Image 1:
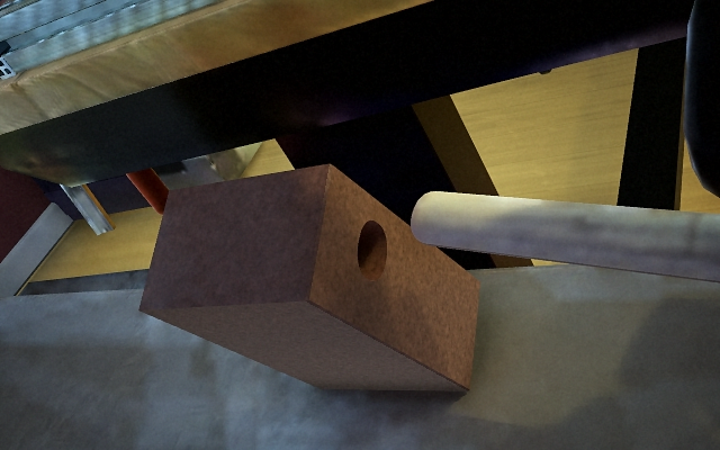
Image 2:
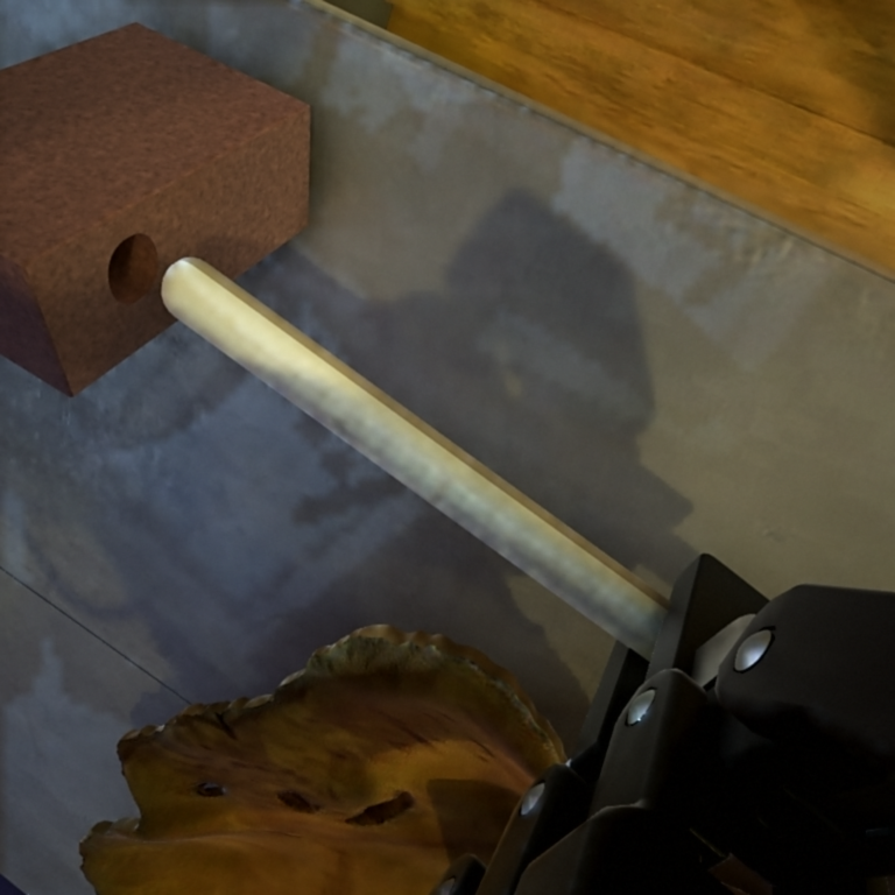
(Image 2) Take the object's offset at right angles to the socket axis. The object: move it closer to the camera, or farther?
Farther
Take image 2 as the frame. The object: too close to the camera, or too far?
Too close
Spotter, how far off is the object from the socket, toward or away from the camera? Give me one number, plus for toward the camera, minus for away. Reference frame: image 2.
+5.8 mm
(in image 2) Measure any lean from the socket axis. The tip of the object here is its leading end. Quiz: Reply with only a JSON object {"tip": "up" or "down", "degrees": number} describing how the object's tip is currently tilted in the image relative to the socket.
{"tip": "up", "degrees": 6}
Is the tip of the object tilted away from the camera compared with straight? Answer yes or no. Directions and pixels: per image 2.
no
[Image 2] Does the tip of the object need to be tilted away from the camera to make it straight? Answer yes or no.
yes
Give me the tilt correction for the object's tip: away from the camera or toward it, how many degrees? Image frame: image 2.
Away from the camera, 10°
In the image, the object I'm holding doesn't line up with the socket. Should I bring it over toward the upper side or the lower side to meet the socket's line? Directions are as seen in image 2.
lower
